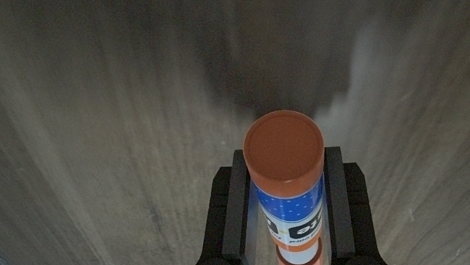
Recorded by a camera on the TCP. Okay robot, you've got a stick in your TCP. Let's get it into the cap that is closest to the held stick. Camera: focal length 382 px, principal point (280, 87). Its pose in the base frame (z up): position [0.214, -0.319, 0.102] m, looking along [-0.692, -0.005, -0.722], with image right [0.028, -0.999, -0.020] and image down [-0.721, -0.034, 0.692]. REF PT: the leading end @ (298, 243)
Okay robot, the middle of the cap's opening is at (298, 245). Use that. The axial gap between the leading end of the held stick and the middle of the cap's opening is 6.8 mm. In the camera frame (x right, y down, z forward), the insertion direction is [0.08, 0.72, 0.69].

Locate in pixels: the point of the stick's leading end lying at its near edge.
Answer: (300, 264)
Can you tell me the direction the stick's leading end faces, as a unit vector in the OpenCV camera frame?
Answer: [0.08, 0.59, 0.80]
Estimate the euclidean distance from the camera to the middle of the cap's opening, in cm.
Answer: 22.2 cm
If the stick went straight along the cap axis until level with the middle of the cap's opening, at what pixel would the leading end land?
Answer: (298, 248)
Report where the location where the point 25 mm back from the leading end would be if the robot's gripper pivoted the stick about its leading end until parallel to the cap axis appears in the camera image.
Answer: (295, 219)
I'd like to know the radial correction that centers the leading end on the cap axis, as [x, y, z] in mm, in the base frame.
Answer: [0.0, -0.1, -1.8]
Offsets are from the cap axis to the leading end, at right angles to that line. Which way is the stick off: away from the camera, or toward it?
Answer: toward
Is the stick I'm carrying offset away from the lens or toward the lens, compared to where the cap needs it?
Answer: It's offset toward the lens.
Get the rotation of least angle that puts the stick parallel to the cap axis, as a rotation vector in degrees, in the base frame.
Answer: [-1, 10, 0]
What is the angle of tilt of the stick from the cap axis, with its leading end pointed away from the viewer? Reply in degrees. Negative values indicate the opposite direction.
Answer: +10
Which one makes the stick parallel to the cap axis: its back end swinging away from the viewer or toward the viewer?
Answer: Away
